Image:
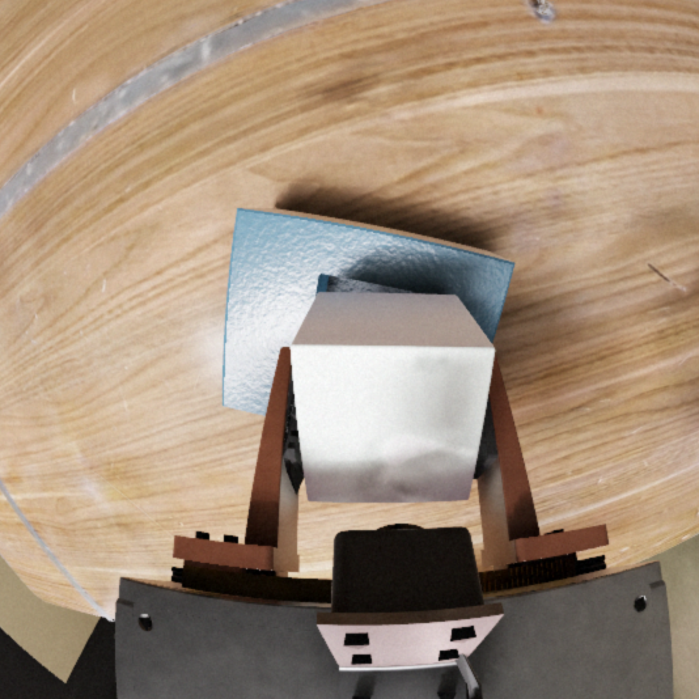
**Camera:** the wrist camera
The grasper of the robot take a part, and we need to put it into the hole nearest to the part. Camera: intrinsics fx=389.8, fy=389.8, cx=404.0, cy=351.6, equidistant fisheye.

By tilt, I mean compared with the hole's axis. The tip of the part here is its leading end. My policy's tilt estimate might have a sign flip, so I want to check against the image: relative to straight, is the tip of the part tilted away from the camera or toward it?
The tip is tilted toward the camera.
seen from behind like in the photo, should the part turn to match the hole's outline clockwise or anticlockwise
clockwise
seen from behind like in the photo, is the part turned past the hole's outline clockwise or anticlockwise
anticlockwise
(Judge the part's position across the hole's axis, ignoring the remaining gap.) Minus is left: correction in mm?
-4.8 mm
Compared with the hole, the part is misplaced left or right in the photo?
Right
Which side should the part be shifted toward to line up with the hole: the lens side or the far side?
the far side
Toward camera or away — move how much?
1.4 mm away from the camera.
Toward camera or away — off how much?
1.4 mm toward the camera.
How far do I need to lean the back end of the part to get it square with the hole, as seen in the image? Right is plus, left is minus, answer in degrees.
-3°
